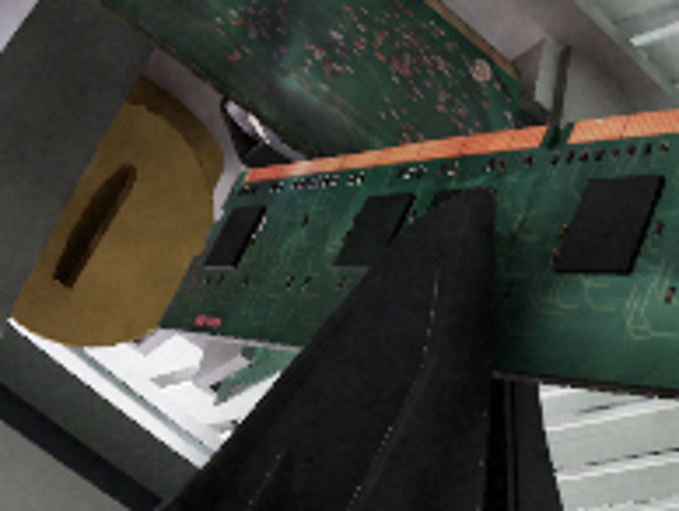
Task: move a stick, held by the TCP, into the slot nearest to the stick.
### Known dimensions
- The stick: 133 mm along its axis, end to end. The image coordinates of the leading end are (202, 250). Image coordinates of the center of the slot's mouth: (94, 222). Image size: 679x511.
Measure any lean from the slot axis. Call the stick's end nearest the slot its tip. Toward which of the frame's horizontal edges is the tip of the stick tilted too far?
Toward the bottom edge

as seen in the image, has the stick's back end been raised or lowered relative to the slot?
it's been raised.

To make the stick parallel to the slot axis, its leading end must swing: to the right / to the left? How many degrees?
12° right

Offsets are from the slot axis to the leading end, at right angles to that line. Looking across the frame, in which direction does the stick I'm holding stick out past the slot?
To the right.

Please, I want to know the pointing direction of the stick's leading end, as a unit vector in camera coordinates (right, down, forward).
[-0.63, -0.01, 0.77]

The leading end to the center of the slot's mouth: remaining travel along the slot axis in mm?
Can't tell exactly when looking along the axis: probably 74 to 101 mm. A look from the side would settle it.

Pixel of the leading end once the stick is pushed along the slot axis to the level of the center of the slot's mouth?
(105, 226)
